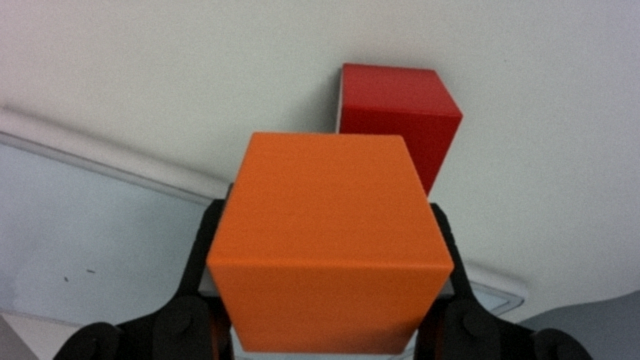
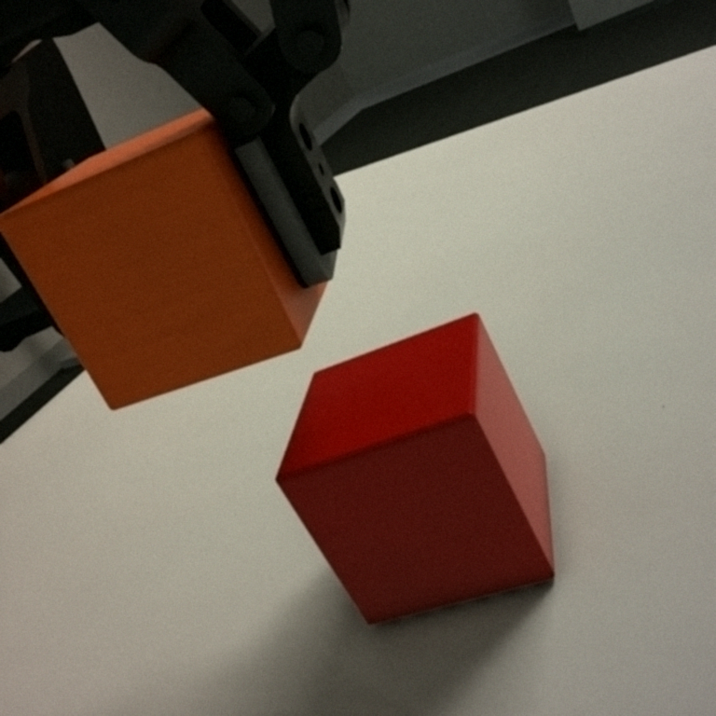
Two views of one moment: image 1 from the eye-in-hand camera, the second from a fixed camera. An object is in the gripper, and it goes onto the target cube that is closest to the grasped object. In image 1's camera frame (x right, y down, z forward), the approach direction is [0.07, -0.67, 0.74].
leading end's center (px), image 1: x=324, y=187
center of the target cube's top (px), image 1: x=390, y=158
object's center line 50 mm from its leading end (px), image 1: x=326, y=319
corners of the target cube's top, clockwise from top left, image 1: x=342, y=105, x=465, y=115, x=427, y=200, x=332, y=192
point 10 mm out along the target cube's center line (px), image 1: x=392, y=172
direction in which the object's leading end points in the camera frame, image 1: [0.01, -0.65, 0.76]
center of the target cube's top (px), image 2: x=381, y=389
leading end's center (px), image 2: x=231, y=334
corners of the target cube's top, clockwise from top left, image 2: x=312, y=371, x=478, y=309, x=473, y=412, x=272, y=479
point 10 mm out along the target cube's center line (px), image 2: x=363, y=356
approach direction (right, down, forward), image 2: [0.44, 0.81, 0.39]
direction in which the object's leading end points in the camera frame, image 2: [0.39, 0.84, 0.38]
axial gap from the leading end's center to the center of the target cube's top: 26.5 mm
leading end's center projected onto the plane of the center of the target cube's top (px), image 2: x=282, y=418
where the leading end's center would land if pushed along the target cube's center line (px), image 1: x=328, y=148
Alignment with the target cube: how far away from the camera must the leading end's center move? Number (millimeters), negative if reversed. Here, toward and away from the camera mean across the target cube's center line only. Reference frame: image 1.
8.8
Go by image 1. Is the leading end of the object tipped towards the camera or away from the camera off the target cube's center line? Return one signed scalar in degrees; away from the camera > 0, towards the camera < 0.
1
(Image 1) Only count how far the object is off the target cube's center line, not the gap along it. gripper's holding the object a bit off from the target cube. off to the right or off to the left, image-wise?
to the left
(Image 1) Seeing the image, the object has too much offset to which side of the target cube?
The left
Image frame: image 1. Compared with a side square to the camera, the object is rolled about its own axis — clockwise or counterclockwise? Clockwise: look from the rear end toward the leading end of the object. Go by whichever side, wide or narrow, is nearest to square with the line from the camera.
clockwise
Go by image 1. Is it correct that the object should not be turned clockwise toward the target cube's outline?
No
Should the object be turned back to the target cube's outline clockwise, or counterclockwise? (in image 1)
clockwise
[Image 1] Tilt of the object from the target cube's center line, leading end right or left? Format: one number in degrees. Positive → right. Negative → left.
-4
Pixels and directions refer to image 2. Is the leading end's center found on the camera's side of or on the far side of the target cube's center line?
far side
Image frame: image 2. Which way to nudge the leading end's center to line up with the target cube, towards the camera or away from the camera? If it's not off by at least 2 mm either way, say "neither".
towards
